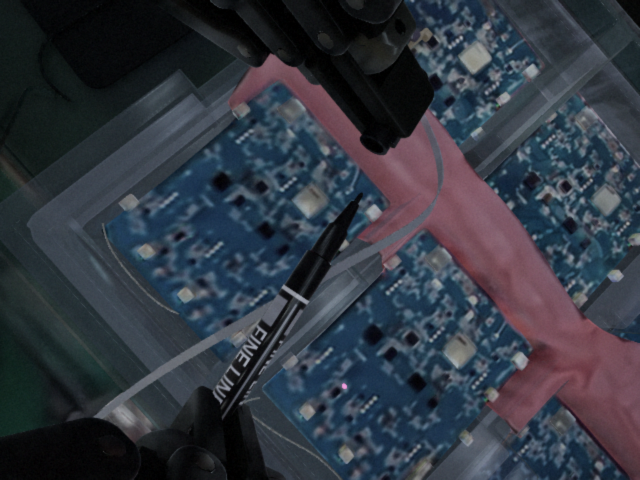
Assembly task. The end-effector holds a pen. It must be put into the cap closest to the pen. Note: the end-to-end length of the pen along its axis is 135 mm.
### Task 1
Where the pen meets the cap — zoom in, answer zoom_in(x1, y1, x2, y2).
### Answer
zoom_in(260, 100, 450, 290)
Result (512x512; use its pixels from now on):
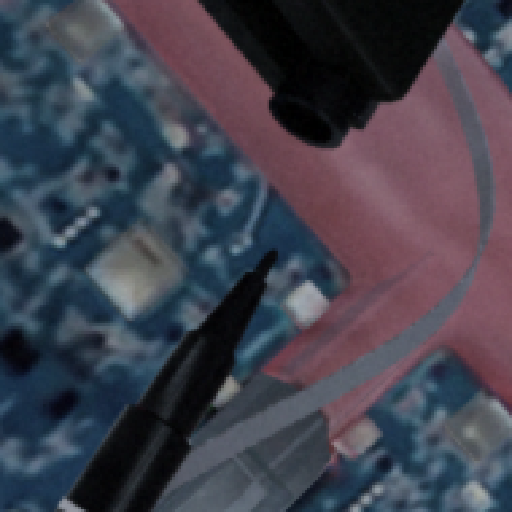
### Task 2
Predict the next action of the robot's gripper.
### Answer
Shift the pen 5.8 mm left and 2.1 mm farther from the camera. Then push it straight in.
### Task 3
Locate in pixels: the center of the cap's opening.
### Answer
[305, 121]
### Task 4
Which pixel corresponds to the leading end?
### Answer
[275, 250]
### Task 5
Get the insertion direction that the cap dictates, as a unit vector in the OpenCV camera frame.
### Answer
[0.54, -0.83, 0.16]
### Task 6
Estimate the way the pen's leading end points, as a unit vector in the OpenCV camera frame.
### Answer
[0.55, -0.82, 0.14]
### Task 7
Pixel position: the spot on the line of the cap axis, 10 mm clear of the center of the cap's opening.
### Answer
[265, 183]
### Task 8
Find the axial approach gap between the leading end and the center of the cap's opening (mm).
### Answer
17.5
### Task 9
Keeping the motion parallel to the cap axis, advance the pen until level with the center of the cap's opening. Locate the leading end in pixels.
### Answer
[346, 140]
